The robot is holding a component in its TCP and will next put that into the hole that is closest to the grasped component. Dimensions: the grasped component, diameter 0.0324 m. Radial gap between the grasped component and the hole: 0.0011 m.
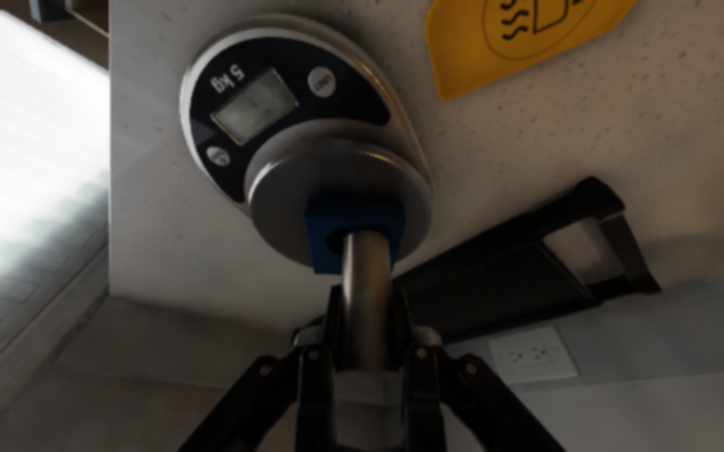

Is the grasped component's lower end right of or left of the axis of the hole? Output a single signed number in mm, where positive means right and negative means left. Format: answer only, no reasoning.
12.1

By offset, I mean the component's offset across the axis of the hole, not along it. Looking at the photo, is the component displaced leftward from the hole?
No

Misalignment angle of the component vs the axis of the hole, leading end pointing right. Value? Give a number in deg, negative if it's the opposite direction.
-1

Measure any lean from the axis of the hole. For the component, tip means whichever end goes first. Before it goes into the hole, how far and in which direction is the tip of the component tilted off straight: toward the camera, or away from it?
2° toward the camera
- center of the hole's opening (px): (349,243)
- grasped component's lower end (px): (365,241)
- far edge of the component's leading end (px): (364,254)
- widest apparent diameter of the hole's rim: 47 px
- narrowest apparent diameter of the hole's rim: 29 px
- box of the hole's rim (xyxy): [325, 227, 372, 256]
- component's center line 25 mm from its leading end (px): (366,272)
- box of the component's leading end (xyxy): [343, 227, 388, 254]
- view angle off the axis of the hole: 52°
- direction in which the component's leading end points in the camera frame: [0.00, -0.76, 0.65]
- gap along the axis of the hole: 1.5 mm
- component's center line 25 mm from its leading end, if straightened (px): (365,272)
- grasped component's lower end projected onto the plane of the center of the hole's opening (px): (365,240)
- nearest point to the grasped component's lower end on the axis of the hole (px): (349,245)
